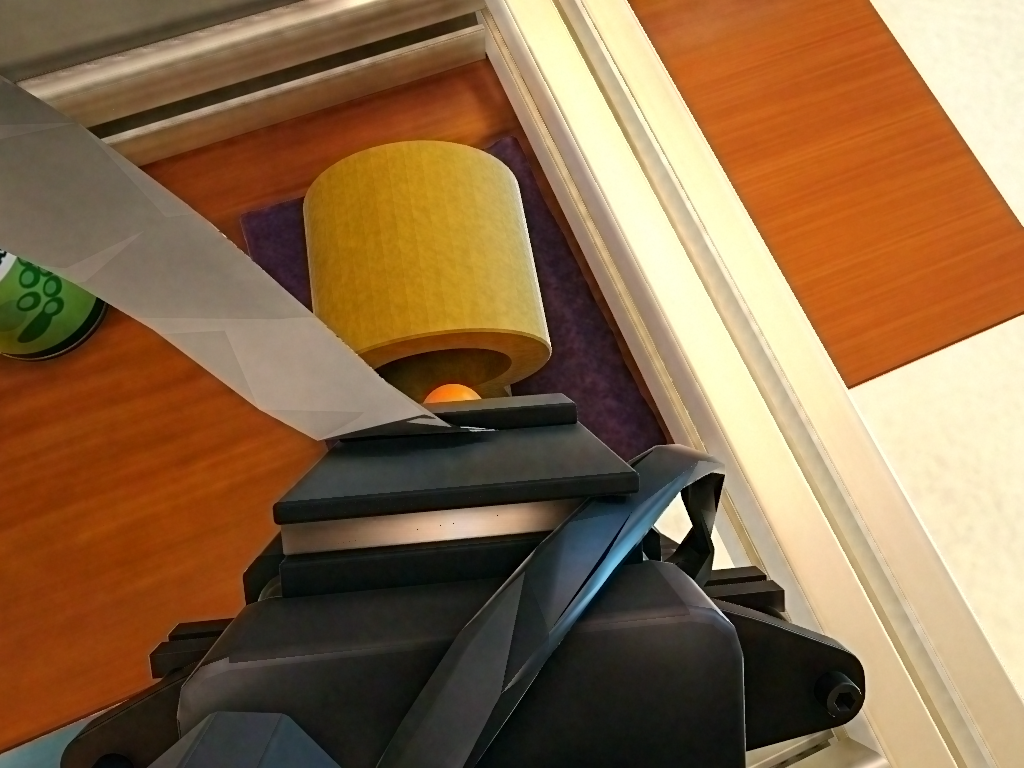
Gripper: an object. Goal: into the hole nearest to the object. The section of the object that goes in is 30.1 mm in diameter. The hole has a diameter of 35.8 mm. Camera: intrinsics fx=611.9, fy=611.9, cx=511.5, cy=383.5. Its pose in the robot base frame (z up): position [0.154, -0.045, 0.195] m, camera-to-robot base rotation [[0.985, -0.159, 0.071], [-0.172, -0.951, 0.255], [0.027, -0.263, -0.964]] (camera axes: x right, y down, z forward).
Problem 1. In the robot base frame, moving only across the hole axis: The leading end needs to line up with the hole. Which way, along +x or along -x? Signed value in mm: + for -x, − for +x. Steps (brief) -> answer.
Move right ≈ -1.9 mm, along [1.00, 0.00, -0.04]
Move to the far side ≈ 13.8 mm, along [-0.04, 0.00, -1.00]
x: -1.9 × 1.0 + 13.8 × -0.04 = -2.5 mm
=> 2.5
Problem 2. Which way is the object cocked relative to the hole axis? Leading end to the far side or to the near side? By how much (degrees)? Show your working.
If it were straight, the object would be seen about 74° from end-on
It's seen about 84° from end-on
Its rear end leans 84 - 74 = 10° to the far side, so its leading end points to the near side
=> near side, 10 degrees
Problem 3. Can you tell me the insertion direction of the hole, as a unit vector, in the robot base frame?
[0.00, 1.00, 0.00]
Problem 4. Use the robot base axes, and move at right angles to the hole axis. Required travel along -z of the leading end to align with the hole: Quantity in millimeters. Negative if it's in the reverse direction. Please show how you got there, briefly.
Move right ≈ -1.9 mm, along [1.00, 0.00, -0.04]
Move to the far side ≈ 13.8 mm, along [-0.04, 0.00, -1.00]
z: -1.9 × -0.04 + 13.8 × -1.0 = -13.7 mm
=> 13.7
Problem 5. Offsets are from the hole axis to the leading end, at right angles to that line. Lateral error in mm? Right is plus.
1.9 mm
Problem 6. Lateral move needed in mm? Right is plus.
-1.9 mm
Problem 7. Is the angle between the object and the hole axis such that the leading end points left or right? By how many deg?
right, 1 degree
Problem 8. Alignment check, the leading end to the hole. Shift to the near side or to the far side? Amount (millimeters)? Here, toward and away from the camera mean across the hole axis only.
far side, 13.8 mm
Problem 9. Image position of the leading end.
(449, 384)
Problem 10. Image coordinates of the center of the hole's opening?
(439, 374)
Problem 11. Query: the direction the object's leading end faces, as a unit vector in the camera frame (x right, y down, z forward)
[-0.14, -0.99, 0.10]
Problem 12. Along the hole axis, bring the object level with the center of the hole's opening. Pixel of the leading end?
(444, 355)
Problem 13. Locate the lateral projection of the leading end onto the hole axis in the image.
(443, 400)
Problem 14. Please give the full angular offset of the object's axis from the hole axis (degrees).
9 degrees
